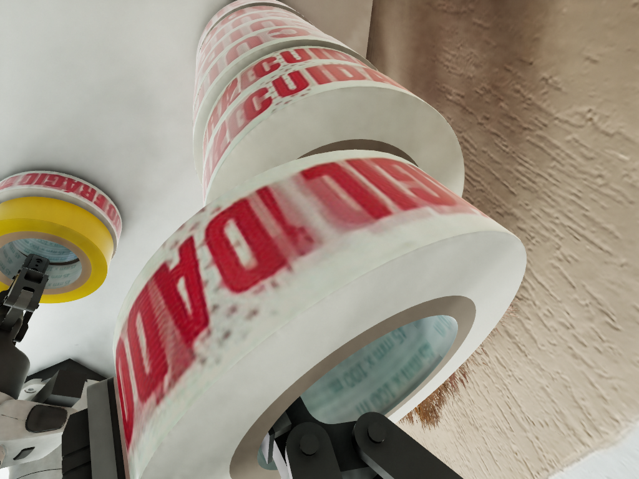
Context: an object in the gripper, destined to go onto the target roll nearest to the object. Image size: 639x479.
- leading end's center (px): [307, 304]

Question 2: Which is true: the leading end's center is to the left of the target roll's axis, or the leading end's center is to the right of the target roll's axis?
left

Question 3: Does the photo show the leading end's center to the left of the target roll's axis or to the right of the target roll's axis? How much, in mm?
29.4 mm left

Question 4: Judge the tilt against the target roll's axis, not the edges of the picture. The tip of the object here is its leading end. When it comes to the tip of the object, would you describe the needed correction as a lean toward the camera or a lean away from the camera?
Away

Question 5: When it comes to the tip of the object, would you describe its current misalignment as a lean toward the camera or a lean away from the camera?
Toward
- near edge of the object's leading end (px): [240, 181]
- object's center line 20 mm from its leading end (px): [332, 342]
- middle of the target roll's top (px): [343, 226]
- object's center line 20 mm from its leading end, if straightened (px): [320, 345]
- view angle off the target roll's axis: 42.7°

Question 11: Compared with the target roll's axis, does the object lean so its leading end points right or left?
left

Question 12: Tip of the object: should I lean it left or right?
Right.
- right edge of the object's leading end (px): [439, 217]
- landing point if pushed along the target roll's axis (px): [287, 238]
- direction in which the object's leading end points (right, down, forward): [-0.49, -0.60, 0.63]
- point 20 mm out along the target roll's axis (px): [356, 250]
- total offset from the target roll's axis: 30.2 mm
